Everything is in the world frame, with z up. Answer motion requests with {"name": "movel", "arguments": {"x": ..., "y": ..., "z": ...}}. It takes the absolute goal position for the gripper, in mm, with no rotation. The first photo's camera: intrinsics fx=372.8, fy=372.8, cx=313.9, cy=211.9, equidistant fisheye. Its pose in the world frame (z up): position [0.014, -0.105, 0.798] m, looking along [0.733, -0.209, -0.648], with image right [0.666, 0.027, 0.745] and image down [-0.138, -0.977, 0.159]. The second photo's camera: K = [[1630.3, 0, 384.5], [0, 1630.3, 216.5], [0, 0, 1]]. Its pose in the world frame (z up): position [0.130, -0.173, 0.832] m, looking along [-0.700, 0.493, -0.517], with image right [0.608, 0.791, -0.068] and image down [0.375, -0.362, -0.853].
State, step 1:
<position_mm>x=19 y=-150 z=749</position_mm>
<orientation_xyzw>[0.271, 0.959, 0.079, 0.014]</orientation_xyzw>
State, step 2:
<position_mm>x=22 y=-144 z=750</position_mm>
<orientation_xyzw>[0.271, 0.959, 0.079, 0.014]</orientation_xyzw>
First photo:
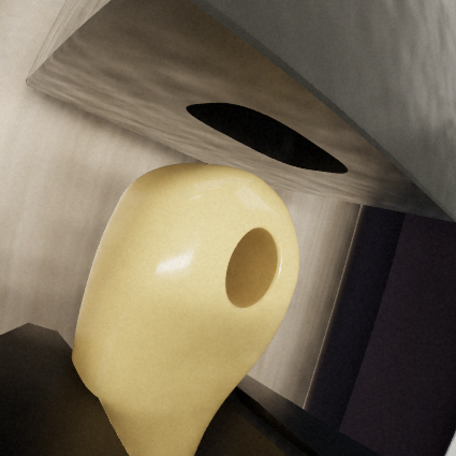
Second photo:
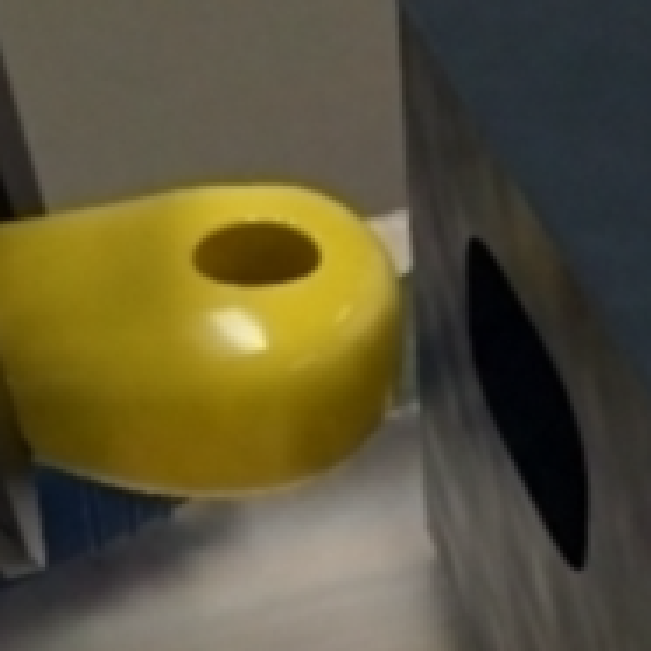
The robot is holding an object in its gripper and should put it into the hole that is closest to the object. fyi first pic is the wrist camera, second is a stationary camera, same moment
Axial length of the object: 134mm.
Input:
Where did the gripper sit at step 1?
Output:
x=19 y=-150 z=749
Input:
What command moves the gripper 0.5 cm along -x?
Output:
{"name": "movel", "arguments": {"x": 17, "y": -144, "z": 750}}
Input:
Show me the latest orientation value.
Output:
[0.271, 0.959, 0.079, 0.014]
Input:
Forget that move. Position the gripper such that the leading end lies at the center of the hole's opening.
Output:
{"name": "movel", "arguments": {"x": 31, "y": -140, "z": 746}}
